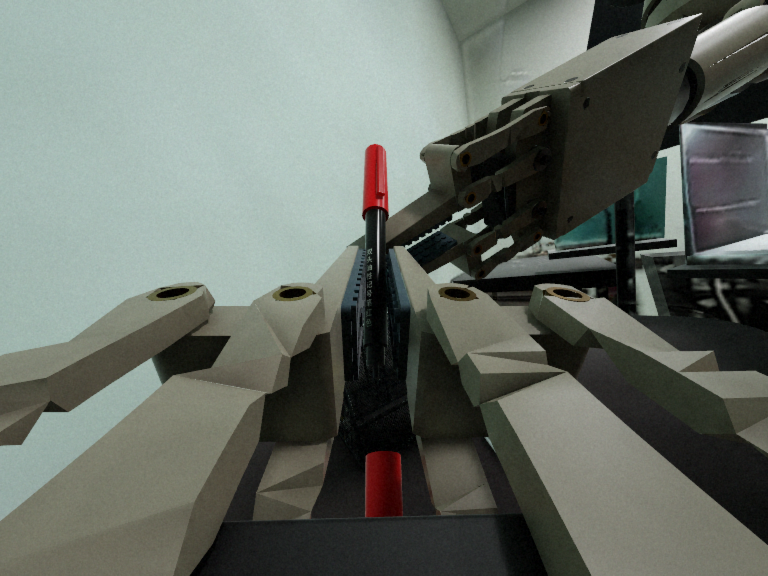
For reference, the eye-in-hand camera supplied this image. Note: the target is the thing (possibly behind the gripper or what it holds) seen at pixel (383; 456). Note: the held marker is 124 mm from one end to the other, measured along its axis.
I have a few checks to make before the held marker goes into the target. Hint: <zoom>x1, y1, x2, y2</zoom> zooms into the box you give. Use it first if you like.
<zoom>280, 300, 500, 520</zoom>
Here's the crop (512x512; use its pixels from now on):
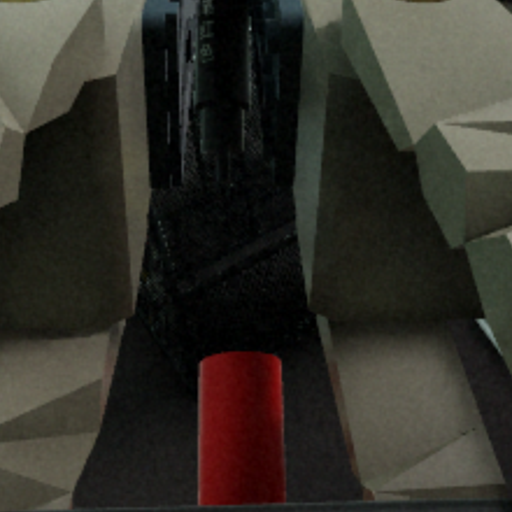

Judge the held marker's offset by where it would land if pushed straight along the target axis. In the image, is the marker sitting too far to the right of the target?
No

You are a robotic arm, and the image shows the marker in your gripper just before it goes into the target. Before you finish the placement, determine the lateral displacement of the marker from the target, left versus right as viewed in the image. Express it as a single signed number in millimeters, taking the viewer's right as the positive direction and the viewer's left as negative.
-2.2 mm

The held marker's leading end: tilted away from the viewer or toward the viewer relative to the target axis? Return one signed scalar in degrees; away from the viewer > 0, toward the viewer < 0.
21.9

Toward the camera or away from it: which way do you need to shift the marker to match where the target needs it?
Toward
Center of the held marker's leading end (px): [222, 183]
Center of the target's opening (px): [240, 364]
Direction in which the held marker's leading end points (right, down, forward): [0.02, 0.89, -0.46]

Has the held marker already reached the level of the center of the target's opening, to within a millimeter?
No
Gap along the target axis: 23.7 mm
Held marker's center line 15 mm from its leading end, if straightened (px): [223, 101]
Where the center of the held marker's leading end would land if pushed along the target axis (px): [221, 369]
